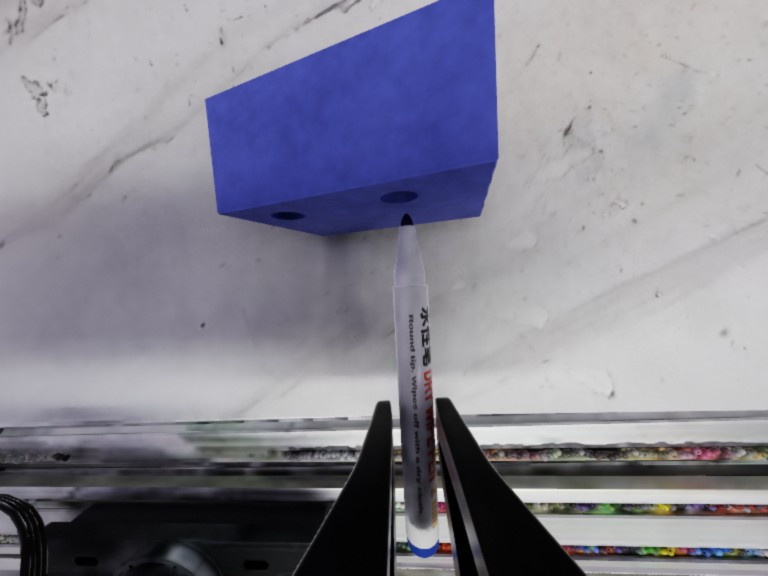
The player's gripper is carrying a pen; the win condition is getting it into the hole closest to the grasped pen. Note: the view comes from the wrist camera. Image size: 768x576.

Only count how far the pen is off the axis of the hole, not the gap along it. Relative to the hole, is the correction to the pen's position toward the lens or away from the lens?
Toward the lens
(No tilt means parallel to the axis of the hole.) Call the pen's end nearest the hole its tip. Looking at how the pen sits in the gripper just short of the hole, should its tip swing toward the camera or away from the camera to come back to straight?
Its tip should swing 2° toward the camera.
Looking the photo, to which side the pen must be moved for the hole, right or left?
Left
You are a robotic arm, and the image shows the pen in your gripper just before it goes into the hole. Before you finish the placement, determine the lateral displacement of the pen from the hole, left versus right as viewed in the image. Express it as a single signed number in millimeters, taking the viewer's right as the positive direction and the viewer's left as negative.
+2.2 mm
